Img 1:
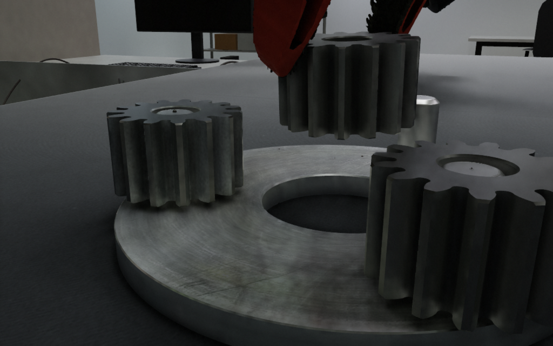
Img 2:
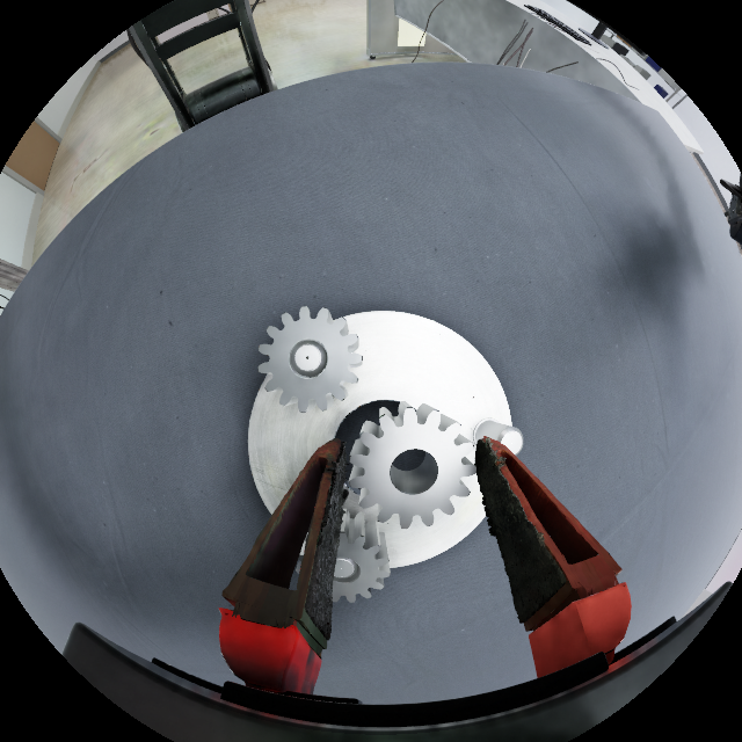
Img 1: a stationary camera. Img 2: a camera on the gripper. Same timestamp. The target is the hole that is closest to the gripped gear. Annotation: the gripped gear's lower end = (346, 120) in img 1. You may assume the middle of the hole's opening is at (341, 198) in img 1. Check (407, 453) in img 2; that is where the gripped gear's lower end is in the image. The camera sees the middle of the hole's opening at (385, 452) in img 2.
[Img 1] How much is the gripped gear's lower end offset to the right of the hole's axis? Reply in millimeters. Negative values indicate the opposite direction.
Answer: 0.3
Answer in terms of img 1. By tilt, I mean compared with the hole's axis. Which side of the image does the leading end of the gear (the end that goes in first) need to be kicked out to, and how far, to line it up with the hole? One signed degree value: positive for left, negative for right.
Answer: 1.7°
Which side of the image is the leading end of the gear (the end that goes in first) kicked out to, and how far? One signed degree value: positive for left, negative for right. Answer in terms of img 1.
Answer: -1.7°
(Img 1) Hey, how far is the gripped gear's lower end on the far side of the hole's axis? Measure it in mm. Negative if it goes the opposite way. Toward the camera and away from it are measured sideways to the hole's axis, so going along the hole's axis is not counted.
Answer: 8.6
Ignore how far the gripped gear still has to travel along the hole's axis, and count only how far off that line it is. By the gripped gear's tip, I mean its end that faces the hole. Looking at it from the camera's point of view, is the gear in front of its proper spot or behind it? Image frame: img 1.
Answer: behind
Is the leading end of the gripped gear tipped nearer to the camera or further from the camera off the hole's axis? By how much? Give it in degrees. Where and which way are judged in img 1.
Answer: further, 3.5°
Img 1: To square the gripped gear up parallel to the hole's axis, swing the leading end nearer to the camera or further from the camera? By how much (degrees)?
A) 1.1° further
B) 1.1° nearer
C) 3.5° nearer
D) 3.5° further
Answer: C
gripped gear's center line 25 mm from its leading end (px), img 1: (347, 39)
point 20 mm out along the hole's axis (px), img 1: (344, 137)
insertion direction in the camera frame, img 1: [0.00, 0.95, 0.31]
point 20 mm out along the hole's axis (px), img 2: (389, 463)
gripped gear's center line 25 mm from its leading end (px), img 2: (414, 472)
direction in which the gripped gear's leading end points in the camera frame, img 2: [0.03, 0.03, 1.00]
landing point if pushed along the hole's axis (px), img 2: (399, 441)
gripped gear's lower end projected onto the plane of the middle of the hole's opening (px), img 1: (343, 189)
